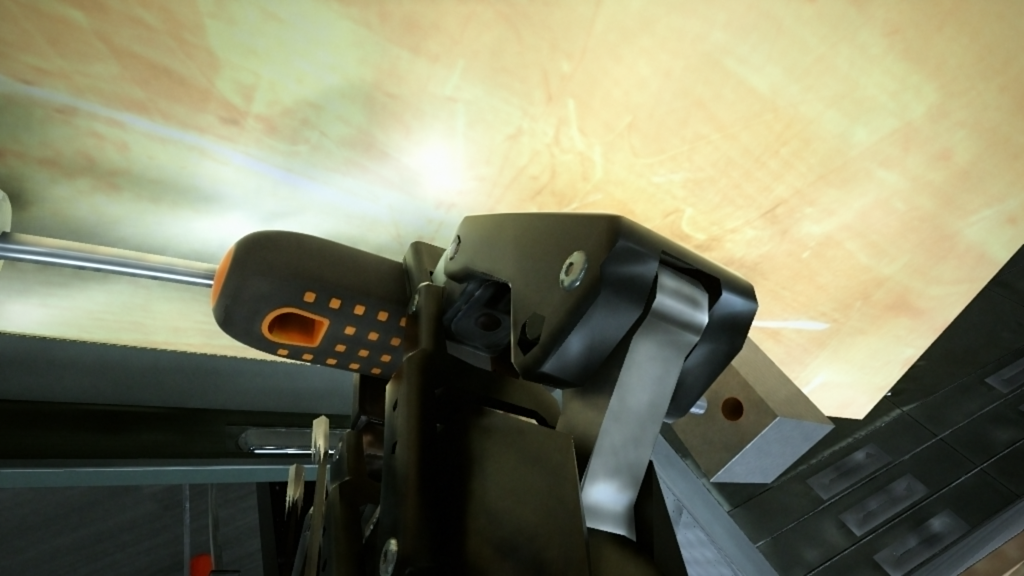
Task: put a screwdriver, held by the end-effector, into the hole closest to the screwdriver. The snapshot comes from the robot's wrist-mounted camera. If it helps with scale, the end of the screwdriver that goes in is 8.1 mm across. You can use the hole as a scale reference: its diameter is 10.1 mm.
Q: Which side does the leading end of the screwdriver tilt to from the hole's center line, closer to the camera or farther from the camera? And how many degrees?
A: closer, 6.1°
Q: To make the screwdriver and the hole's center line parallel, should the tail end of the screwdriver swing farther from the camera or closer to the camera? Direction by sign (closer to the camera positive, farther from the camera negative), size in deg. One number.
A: 6.1
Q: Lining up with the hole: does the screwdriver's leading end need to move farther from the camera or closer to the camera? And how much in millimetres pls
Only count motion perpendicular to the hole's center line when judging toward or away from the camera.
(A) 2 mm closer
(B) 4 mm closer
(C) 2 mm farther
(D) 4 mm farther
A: A
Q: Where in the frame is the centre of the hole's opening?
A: (732,409)
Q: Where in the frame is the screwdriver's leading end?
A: (699,404)
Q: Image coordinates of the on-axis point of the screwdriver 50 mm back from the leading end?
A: (609,380)
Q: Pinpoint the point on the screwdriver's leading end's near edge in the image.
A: (708,406)
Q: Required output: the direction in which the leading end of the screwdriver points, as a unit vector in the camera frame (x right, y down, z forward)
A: [0.82, 0.28, 0.49]
